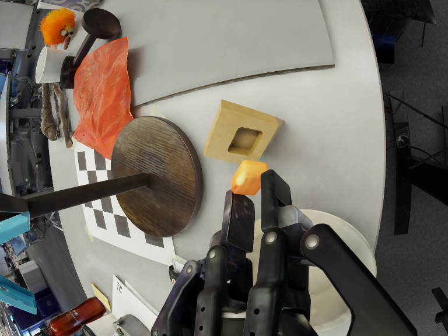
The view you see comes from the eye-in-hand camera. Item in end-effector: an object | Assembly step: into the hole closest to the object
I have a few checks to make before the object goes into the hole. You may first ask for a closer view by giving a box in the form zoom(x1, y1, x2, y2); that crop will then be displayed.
zoom(180, 100, 300, 220)
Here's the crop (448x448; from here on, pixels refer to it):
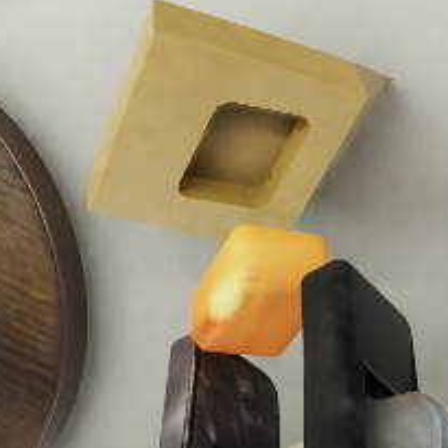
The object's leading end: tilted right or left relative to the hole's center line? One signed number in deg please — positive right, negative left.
1
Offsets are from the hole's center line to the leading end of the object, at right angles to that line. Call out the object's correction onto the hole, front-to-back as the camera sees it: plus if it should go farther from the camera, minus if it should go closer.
+2.3 mm
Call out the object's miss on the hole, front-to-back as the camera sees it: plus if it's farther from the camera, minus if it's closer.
-2.3 mm
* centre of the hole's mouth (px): (242, 158)
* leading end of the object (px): (255, 264)
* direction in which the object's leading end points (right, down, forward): [-0.01, -0.75, 0.67]
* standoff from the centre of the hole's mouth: 32.6 mm
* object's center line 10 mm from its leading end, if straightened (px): (260, 308)
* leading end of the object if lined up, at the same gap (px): (258, 273)
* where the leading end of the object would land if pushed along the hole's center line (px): (239, 149)
